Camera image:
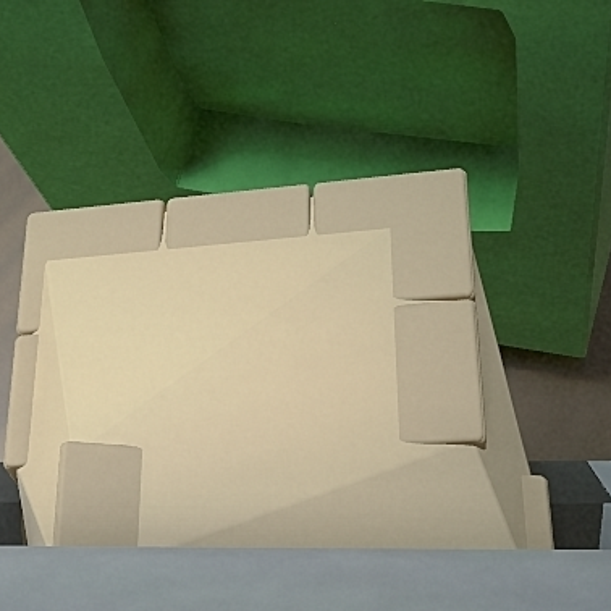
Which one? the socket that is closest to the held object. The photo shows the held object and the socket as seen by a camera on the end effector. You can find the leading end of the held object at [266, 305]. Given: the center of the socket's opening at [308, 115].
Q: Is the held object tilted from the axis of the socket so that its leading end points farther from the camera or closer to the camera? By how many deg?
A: farther, 12°
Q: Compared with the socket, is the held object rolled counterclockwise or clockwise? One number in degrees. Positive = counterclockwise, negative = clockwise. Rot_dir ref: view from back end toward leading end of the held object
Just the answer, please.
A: -2
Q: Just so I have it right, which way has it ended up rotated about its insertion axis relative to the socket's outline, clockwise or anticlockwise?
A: Clockwise
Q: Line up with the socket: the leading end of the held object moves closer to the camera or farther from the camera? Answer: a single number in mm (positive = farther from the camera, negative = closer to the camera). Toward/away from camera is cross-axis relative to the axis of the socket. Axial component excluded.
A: -1
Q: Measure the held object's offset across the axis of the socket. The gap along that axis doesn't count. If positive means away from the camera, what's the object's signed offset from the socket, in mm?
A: +1 mm
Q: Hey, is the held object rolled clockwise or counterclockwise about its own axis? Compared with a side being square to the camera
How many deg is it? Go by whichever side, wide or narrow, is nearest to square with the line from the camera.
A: counterclockwise, 8°
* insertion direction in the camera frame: [0.29, -0.93, 0.21]
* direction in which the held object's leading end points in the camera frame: [0.06, -0.91, 0.42]
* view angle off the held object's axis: 58°
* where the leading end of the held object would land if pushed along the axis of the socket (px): [320, 123]
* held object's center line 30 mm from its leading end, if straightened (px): [208, 504]
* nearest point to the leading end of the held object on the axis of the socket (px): [253, 298]
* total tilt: 18°
